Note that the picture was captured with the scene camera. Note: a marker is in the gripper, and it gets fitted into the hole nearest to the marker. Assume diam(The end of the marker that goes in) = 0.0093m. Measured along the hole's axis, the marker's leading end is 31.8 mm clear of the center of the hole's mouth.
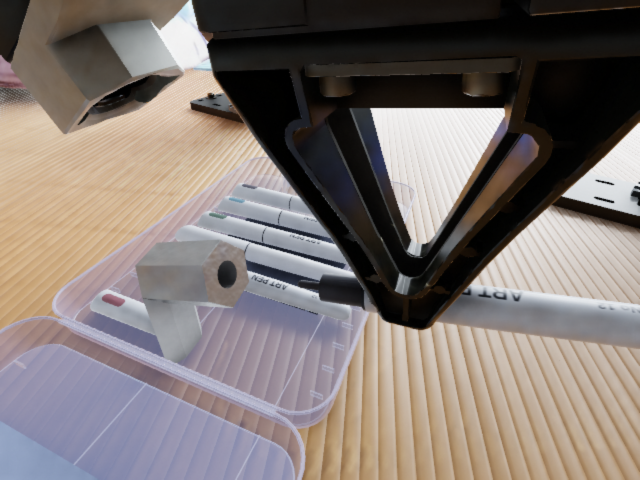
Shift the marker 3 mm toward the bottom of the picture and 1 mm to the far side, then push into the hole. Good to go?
Not yet. That move goes the wrong way. Tilt the marker's back end 5° toward the top of the picture and 4° to the near side, pivoting on its leading end. Shift the marker 3 mm toward the top of the picture and 1 mm to the far side. Then push it straight in.
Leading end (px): [298, 283]
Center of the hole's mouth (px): [227, 274]
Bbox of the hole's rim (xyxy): [217, 260, 236, 288]
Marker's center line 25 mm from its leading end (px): [371, 292]
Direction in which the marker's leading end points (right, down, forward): [-0.91, -0.05, 0.41]
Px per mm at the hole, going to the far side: 1.8
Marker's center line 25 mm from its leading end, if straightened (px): [369, 285]
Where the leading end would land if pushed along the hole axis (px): [225, 281]
